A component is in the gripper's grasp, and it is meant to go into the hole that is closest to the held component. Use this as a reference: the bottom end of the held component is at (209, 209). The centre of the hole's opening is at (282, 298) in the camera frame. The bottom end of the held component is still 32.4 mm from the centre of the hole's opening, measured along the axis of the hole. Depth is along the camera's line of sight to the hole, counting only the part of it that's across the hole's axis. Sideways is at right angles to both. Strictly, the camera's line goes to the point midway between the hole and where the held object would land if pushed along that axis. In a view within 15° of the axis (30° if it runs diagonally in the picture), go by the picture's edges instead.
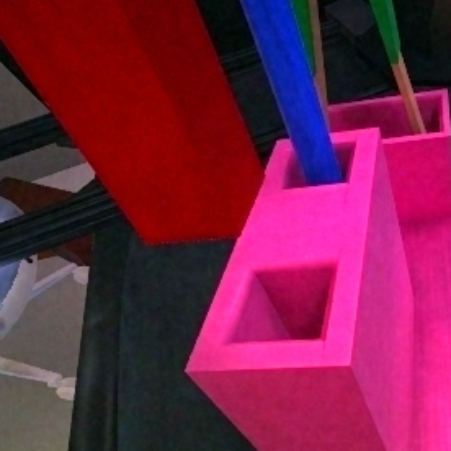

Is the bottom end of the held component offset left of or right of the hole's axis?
left
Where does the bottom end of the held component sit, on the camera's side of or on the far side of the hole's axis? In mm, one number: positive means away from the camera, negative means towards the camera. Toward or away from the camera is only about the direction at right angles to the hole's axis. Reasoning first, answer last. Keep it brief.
Leading end at (209, 209), hole at (282, 298)
Gap along the axis ≈ 32.4 mm
Pushed straight in, it lands at (278, 329)
Its miss has a component of 24.9 px towards the camera
Scale that way ≈ 3.46 px/mm
Offset = 24.9 / 3.46 = 7.2 mm
So: -7.2
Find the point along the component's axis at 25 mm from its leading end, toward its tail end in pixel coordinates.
(121, 45)
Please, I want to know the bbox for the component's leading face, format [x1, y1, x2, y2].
[145, 176, 266, 246]
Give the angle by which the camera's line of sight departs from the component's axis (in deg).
59°
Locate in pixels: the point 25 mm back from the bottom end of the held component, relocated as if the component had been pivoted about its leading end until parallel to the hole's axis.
(116, 47)
